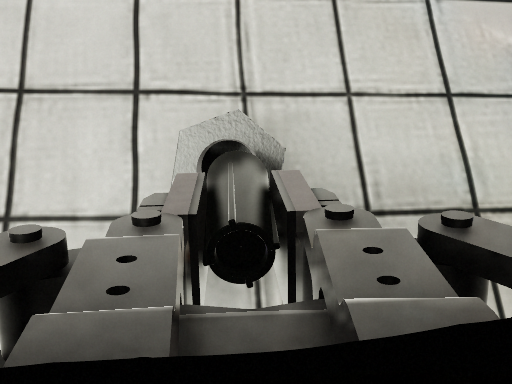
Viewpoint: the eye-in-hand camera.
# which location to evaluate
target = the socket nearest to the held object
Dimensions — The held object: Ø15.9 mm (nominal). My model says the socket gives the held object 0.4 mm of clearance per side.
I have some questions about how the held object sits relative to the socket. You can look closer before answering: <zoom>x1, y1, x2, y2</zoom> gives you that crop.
<zoom>150, 100, 340, 290</zoom>
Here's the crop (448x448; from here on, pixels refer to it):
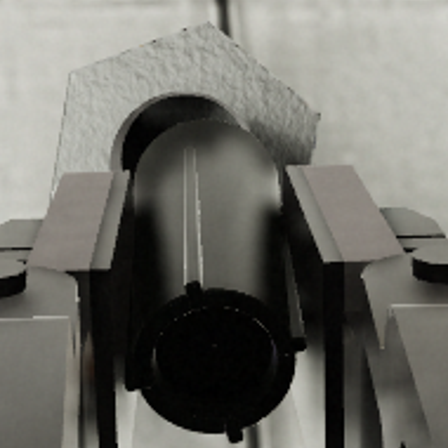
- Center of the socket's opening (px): [183, 165]
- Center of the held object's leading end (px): [206, 187]
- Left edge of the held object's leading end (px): [133, 187]
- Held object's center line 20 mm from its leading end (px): [209, 260]
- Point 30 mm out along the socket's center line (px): [181, 176]
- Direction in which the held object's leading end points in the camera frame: [-0.05, -0.37, 0.93]
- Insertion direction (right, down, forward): [-0.04, -0.07, 1.00]

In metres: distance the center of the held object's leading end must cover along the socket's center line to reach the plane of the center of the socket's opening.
Can't tell exactly when looking along the axis: probably 0.0000 to 0.0110 m. A look from the side would settle it.
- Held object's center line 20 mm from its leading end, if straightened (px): [207, 197]
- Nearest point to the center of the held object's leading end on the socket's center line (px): [183, 166]
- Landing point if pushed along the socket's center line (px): [205, 185]

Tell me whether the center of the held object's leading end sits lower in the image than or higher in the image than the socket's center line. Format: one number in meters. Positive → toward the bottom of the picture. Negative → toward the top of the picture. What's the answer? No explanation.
0.0023

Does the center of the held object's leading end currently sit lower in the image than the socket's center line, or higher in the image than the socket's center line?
Lower

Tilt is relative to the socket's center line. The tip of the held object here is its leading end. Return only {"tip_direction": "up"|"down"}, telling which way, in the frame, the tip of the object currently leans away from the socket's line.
{"tip_direction": "up"}

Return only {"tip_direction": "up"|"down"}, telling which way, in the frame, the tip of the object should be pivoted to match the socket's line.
{"tip_direction": "down"}
